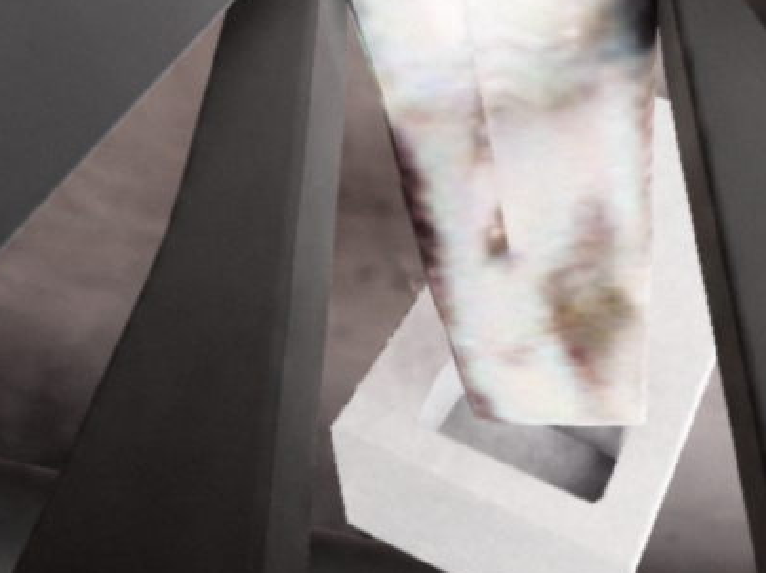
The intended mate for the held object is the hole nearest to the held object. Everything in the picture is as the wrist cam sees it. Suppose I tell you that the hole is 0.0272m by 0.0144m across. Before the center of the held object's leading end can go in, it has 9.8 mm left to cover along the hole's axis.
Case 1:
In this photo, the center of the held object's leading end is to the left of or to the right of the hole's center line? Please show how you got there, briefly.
Leading end at [560, 395], hole at [526, 415]
Gap along the axis ≈ 9.8 mm
Pushed straight in, it lands at [555, 430]
Its miss has a component of 30.2 px to the right
Scale that way ≈ 7.41 px/mm
Offset = 30.2 / 7.41 = 4.1 mm
Answer: right

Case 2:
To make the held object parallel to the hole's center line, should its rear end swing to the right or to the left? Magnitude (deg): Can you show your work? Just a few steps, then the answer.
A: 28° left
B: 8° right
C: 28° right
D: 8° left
Leading end at [560, 395]
50 mm back along its center line: [521, 136]
If it were straight, that would be at [598, 139]
The difference has a component of 77.1 px to the left
At about 10.64 px/mm, that's 77.1 / 10.64 = 7.2 mm
Its rear end leans asin(7.2 / 50) = 8° that way, so its leading end points to the right
Answer: B

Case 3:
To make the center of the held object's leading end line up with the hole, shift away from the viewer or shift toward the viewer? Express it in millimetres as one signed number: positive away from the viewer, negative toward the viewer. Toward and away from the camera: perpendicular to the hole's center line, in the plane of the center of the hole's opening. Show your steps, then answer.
Leading end at [560, 395], hole at [526, 415]
Gap along the axis ≈ 9.8 mm
Pushed straight in, it lands at [555, 430]
Its miss has a component of 11.4 px toward the viewer
Scale that way ≈ 7.15 px/mm
Offset = 11.4 / 7.15 = 1.6 mm
Answer: 1.6

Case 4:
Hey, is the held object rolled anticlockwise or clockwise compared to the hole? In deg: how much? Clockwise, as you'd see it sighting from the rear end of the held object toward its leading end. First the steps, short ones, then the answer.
Across its leading end, its midline runs from [478, 392] to [643, 398]
Matched to the hole, that would run from [486, 367] to [637, 424]
So it's rolled about 19° anticlockwise
Answer: anticlockwise, 19°
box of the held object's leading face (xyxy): [476, 359, 643, 430]
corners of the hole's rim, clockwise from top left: [463, 333], [638, 412], [597, 509], [410, 420]
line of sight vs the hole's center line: 26°
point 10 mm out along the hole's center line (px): [530, 379]
